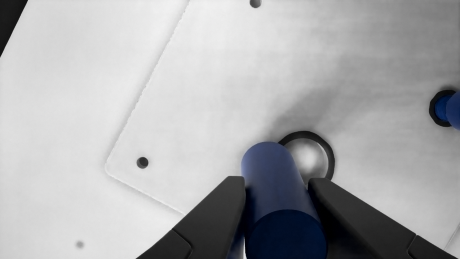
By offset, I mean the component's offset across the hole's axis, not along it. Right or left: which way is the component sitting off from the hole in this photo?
left

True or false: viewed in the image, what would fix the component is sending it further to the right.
True

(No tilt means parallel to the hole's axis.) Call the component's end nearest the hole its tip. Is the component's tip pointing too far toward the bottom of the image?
No

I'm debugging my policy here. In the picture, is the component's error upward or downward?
Upward

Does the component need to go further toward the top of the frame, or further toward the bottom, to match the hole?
Further toward the bottom
